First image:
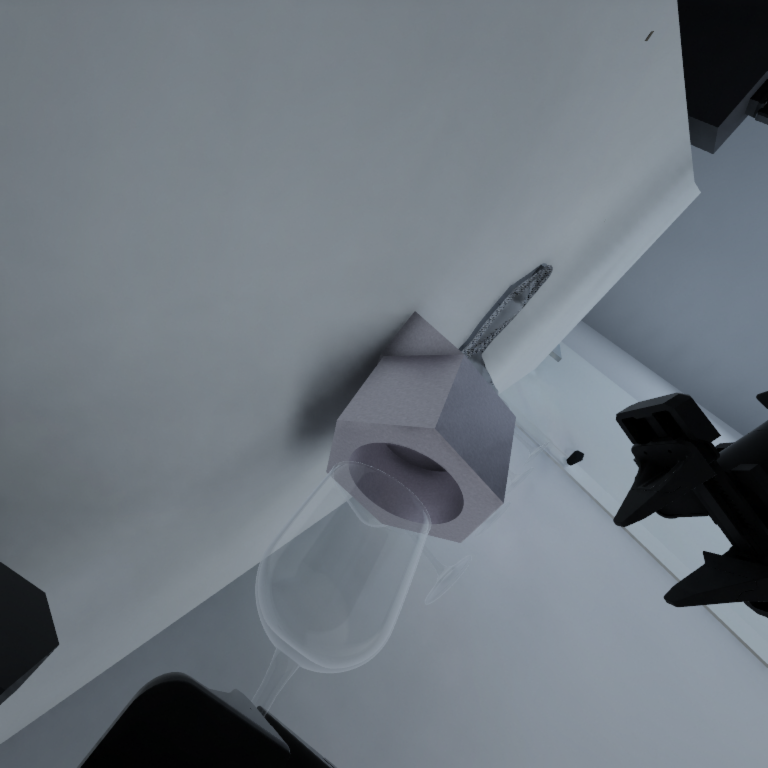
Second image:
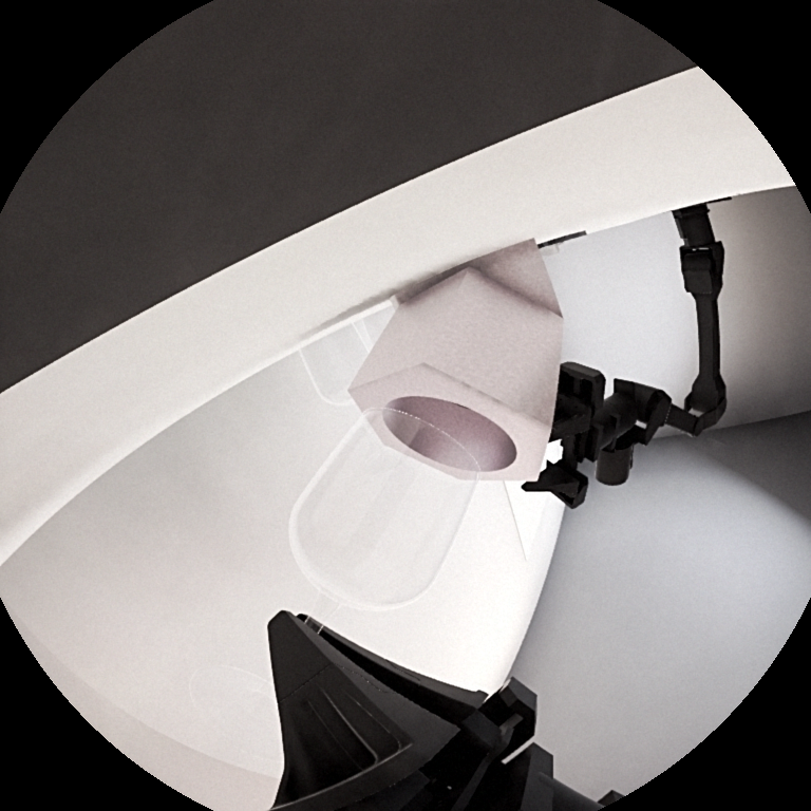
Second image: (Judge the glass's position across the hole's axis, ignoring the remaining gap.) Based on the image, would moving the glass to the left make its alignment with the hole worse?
Yes
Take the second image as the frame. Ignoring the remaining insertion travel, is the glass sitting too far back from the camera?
No.
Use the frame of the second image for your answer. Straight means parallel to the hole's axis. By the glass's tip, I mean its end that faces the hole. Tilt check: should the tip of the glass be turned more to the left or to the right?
left
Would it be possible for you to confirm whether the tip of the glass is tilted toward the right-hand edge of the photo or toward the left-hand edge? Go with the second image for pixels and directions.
It is tilted toward the right-hand edge.
